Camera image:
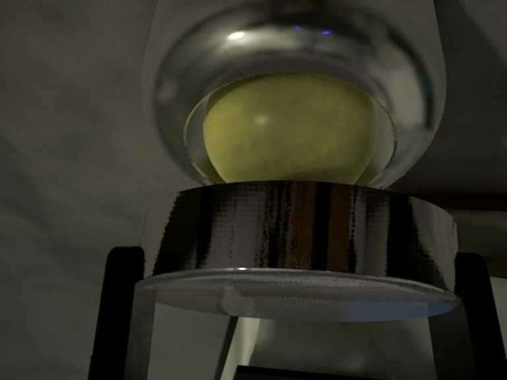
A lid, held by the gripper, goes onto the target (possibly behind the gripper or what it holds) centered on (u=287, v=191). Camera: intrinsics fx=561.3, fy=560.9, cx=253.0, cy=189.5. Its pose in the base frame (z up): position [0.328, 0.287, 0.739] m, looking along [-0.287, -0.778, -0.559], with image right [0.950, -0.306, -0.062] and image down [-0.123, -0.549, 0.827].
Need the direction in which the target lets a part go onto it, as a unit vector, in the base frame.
[0.00, 0.00, -1.00]

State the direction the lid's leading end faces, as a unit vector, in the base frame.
[0.07, 0.25, -0.96]

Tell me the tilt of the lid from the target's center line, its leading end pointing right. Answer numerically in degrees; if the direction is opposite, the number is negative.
0.2

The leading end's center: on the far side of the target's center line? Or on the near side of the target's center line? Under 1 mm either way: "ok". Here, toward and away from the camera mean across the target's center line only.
near side

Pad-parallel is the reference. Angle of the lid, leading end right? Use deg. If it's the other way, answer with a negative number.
2.2

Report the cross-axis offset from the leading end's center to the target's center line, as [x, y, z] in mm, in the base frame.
[-3.0, -2.9, 0.0]

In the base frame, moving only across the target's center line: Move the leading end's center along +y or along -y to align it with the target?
-y

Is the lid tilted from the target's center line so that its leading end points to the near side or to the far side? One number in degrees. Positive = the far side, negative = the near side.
-15.2

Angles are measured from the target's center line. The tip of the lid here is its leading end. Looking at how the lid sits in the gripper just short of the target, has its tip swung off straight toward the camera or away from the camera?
Its tip has swung 15.2° toward the camera.

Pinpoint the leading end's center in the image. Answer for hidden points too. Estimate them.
[295, 232]

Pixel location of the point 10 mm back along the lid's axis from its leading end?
[294, 279]

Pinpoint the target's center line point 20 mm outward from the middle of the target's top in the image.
[284, 271]

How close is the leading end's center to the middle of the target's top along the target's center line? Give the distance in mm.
12.6 mm

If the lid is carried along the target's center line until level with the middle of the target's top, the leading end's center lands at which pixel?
[297, 182]

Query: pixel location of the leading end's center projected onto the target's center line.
[285, 240]
